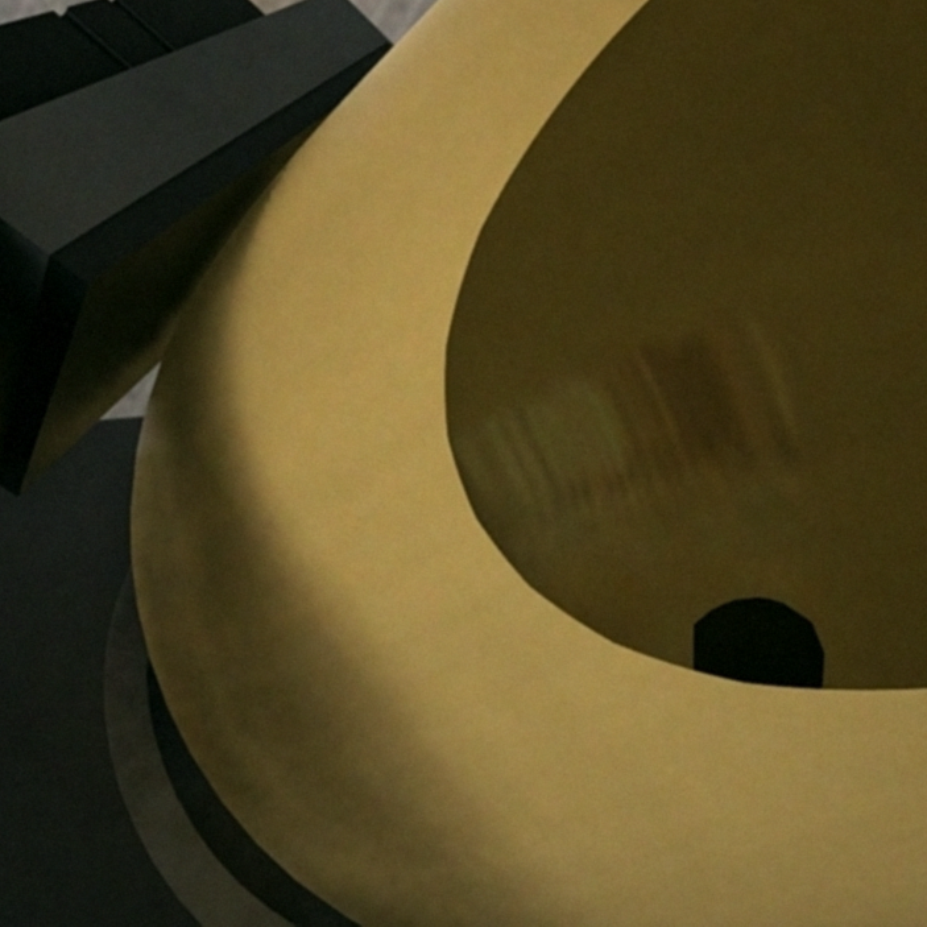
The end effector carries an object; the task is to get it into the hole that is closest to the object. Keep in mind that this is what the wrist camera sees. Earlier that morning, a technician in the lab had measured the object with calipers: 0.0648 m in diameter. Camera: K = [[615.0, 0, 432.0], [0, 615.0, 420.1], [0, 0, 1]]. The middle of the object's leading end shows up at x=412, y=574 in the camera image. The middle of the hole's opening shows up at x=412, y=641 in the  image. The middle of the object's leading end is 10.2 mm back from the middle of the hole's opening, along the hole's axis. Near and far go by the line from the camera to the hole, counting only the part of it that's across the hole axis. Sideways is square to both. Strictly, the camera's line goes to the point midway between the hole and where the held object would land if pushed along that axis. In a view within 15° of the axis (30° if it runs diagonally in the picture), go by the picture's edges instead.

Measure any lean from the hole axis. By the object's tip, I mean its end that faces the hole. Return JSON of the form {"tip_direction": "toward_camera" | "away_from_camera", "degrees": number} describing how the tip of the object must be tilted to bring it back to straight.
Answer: {"tip_direction": "toward_camera", "degrees": 18}
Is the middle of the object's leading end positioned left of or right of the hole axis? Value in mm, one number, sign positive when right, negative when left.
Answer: -5.4
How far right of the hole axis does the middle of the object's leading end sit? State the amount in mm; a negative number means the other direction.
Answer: -5.4
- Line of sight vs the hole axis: 36 deg
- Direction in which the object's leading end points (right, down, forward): [-0.37, 0.42, 0.83]
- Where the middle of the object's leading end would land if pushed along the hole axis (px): x=384, y=613
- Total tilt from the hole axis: 20 deg
